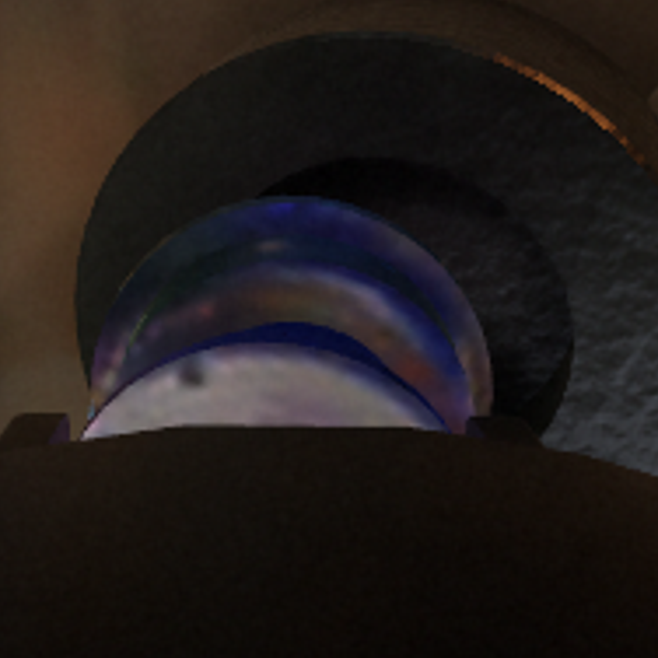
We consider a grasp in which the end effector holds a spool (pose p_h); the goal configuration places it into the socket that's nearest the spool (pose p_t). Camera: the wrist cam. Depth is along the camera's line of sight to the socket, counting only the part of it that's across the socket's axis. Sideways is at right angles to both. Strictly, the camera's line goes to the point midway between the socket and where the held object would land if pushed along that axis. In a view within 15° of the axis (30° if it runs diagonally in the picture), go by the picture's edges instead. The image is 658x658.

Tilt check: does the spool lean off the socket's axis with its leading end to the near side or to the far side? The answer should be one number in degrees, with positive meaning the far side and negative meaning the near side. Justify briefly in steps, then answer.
Leading end at [282, 400]
10 mm back along its center line: [281, 428]
If it were straight, that would be at [264, 434]
The difference has a component of 12.0 px to the near side
At about 6.5 px/mm, that's 12.0 / 6.5 = 1.8 mm
Its back end leans asin(1.8 / 10) = 10° that way, so its leading end points to the far side
=> 10
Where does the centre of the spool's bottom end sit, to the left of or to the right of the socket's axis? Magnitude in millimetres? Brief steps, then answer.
Leading end at [282, 400], socket at [372, 351]
Gap along the axis ≈ 18.2 mm
Pushed straight in, it lands at [311, 347]
Its miss has a component of 56.7 px left
Scale that way ≈ 6.74 px/mm
Offset = 56.7 / 6.74 = 8.4 mm
=> Left, 8.4 mm
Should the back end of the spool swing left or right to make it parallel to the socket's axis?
Left
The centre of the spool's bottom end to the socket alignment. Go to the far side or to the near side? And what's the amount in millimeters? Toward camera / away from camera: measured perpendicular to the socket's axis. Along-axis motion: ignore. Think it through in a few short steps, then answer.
Leading end at [282, 400], socket at [372, 351]
Gap along the axis ≈ 18.2 mm
Pushed straight in, it lands at [311, 347]
Its miss has a component of 23.8 px to the far side
Scale that way ≈ 5.95 px/mm
Offset = 23.8 / 5.95 = 4.0 mm
=> Near side, 4.0 mm
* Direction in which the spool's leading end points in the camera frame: [0.07, -0.26, 0.96]
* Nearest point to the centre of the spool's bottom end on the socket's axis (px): [348, 405]
